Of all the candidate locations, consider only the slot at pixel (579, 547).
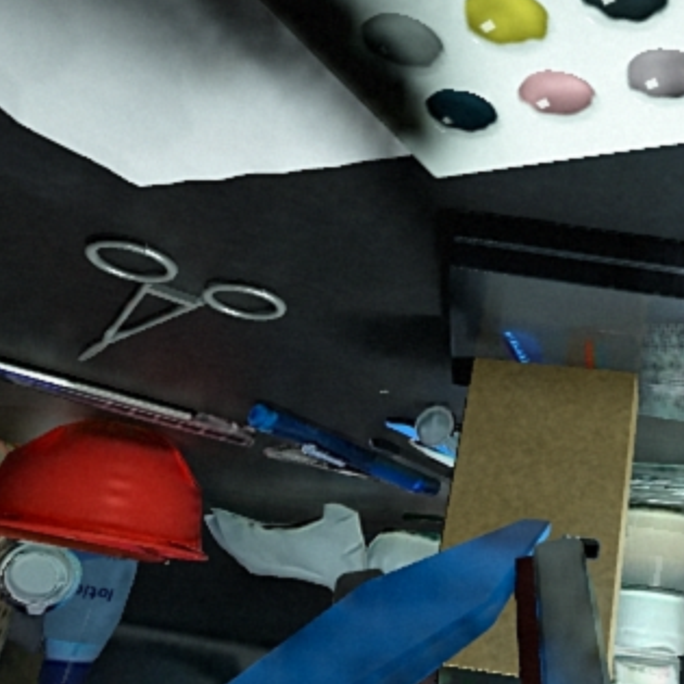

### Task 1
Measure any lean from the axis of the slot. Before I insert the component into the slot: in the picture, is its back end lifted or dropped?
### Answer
Dropped
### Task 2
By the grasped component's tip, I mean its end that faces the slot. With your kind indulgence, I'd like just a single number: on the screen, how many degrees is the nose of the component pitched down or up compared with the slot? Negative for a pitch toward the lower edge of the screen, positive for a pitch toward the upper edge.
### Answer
+12°
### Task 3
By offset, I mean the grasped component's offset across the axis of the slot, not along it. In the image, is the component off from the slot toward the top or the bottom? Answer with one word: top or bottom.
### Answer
top
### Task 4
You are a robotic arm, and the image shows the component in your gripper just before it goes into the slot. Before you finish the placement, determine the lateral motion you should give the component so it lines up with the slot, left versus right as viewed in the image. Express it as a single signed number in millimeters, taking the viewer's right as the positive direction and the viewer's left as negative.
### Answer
+7.8 mm
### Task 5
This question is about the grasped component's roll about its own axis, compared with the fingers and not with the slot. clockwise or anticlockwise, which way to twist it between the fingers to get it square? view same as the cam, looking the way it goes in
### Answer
anticlockwise
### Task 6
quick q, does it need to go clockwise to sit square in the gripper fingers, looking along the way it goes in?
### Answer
no
